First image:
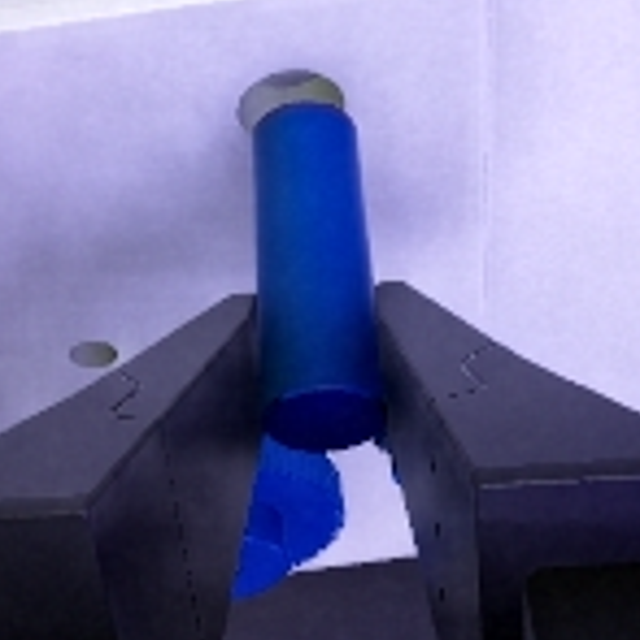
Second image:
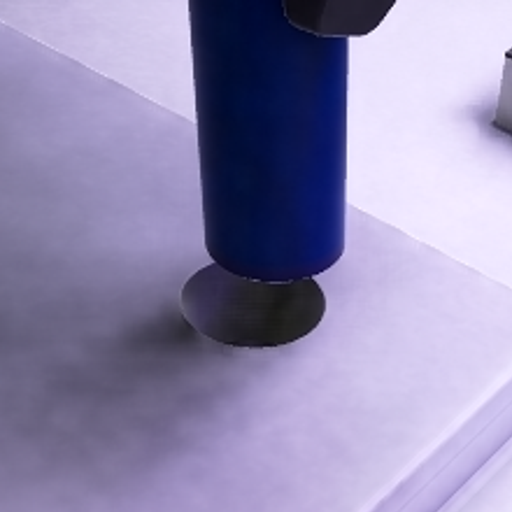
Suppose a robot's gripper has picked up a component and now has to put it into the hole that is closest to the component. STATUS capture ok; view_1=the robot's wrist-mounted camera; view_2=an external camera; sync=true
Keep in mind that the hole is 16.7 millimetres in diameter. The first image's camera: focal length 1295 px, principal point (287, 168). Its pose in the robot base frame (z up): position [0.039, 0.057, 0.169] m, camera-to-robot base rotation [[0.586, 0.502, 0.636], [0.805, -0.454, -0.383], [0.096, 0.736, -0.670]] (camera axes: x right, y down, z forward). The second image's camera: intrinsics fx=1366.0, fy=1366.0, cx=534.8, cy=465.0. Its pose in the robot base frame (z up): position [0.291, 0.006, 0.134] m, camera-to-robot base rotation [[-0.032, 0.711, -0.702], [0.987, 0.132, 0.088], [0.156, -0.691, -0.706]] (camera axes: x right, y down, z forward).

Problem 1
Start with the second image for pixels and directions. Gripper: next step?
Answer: Swing the component's rear end 3 degrees to the right and 2 degrees toward the viewer, pivoting on its leading end. Shift the component 2.4 mm to the left and 0.8 mm toward the viewer. Then slide it straight in.
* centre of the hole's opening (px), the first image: (291, 110)
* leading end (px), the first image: (304, 136)
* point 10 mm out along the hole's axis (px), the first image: (297, 157)
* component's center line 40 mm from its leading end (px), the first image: (319, 358)
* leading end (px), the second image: (275, 243)
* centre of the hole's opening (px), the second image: (253, 300)
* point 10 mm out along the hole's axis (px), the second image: (254, 232)
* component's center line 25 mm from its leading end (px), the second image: (270, 44)
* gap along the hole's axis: 7.9 mm
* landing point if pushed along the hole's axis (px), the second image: (274, 296)
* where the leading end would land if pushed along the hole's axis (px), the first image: (299, 99)
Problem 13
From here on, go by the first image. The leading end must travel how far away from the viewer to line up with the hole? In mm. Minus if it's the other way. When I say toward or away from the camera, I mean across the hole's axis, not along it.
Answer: +2.1
